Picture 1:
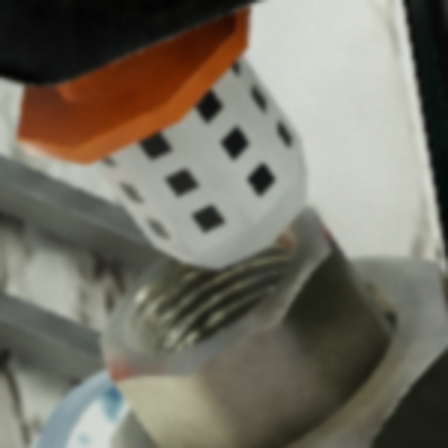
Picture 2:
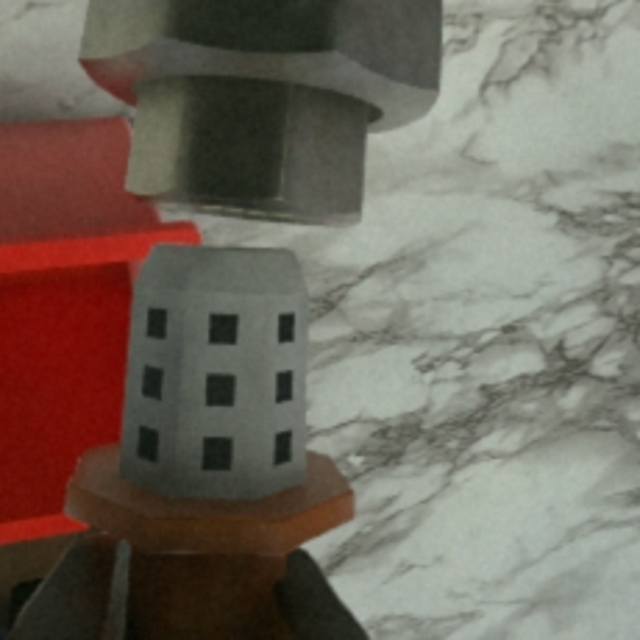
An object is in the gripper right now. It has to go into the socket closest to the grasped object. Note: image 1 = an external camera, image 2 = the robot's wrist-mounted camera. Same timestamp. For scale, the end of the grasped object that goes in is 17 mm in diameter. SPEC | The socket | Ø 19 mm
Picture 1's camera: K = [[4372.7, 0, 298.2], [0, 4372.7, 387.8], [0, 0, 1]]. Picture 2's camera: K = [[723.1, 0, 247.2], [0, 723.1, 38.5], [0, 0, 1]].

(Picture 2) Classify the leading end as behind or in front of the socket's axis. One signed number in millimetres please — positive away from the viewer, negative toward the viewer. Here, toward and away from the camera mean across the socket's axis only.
-6.7
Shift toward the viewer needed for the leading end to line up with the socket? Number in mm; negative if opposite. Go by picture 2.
-6.7
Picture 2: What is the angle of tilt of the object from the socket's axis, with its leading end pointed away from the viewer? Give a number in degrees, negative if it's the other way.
-0.9
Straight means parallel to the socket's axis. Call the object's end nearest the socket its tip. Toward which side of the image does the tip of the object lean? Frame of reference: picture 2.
Left
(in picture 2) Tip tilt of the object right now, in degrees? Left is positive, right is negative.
+3.6°
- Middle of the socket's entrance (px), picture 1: [208, 286]
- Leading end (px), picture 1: [247, 219]
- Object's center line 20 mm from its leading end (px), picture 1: [143, 75]
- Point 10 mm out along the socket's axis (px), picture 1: [158, 212]
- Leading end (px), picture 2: [222, 246]
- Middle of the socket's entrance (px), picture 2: [245, 214]
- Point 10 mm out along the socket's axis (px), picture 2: [235, 308]
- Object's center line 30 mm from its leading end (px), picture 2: [204, 584]
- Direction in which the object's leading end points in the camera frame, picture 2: [0.04, -0.96, 0.27]
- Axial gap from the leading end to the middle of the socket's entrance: 3.7 mm
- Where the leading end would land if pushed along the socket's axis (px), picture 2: [226, 209]
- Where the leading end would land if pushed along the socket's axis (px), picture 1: [266, 246]
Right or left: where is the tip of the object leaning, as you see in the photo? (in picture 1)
right
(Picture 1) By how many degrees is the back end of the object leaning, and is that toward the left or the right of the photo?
1.9°, toward the left.
